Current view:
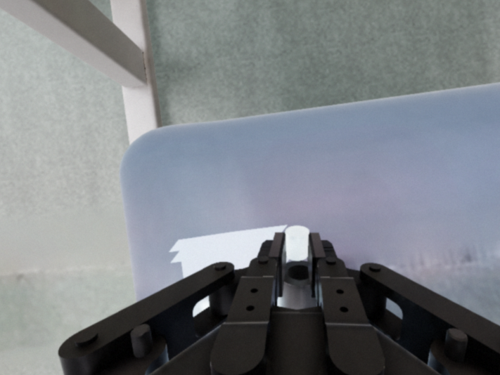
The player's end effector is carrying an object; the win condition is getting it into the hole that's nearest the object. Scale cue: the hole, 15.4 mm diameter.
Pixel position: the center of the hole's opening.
(299, 272)
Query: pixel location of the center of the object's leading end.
(297, 255)
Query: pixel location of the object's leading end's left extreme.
(286, 255)
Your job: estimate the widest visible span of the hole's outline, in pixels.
25 px
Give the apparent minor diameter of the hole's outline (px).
15 px
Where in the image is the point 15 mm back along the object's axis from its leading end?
(297, 234)
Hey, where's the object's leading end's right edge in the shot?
(308, 255)
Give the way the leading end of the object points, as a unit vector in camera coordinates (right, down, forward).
[0.00, 0.94, 0.33]
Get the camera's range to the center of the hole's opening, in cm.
15.8 cm
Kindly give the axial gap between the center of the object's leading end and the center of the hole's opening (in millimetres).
7 mm
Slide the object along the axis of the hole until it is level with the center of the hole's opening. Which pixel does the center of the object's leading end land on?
(297, 264)
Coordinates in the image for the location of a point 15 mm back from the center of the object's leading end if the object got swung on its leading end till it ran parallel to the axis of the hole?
(297, 234)
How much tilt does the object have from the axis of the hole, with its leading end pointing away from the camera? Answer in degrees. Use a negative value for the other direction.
1
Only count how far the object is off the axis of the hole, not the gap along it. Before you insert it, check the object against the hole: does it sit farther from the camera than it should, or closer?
Farther
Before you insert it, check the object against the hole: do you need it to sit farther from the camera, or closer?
Closer
